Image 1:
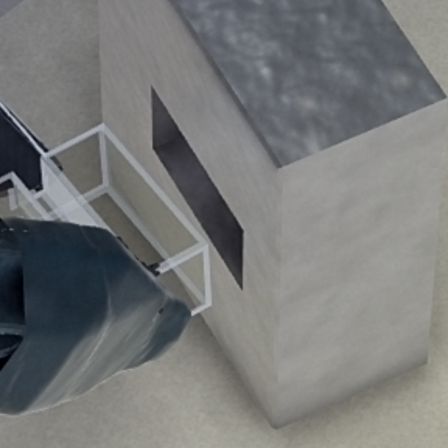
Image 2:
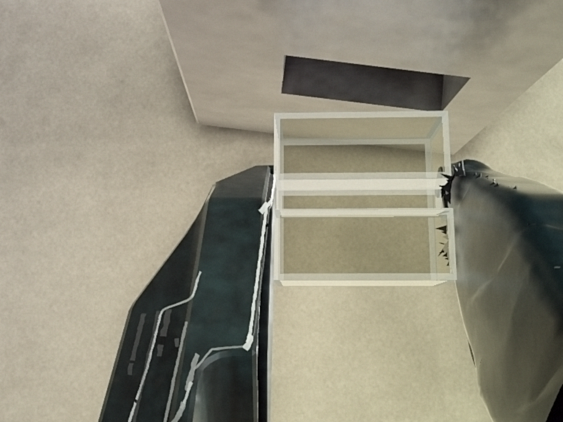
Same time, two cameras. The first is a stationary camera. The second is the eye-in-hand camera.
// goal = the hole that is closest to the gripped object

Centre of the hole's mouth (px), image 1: [197, 188]
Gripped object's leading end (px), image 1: [157, 213]
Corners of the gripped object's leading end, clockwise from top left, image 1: [103, 122], [208, 243], [211, 305], [108, 185]
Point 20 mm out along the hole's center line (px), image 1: [78, 237]
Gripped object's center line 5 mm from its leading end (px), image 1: [130, 228]
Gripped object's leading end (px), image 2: [356, 126]
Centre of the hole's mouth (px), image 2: [368, 86]
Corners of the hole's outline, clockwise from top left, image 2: [284, 54], [471, 77], [441, 112], [281, 93]
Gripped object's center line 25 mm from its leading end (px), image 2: [360, 266]
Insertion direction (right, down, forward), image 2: [0.11, -0.98, 0.18]
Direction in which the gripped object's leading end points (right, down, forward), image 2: [0.00, -0.98, 0.19]
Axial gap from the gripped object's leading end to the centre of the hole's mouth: 6.3 mm
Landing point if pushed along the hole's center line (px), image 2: [360, 93]
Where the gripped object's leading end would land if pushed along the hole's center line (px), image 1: [194, 198]
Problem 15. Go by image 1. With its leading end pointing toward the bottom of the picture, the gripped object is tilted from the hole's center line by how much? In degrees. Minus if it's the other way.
-5
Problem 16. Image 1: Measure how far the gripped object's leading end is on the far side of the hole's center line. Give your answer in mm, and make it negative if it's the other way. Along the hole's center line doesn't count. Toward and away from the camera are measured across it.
3.7
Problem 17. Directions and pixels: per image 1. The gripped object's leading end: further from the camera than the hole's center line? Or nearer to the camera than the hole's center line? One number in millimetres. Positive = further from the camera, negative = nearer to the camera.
3.7
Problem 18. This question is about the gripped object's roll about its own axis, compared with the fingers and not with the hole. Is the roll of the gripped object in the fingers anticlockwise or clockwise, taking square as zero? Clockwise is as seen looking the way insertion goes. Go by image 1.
Anticlockwise
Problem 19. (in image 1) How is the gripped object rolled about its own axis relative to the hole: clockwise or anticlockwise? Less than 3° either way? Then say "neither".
Anticlockwise
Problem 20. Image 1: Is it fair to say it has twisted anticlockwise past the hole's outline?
Yes
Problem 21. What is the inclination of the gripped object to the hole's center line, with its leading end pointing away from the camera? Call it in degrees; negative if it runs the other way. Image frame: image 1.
4
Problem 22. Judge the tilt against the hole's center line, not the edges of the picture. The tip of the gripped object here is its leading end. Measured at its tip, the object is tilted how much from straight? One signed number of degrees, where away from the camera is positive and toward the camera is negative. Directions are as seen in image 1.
+4°
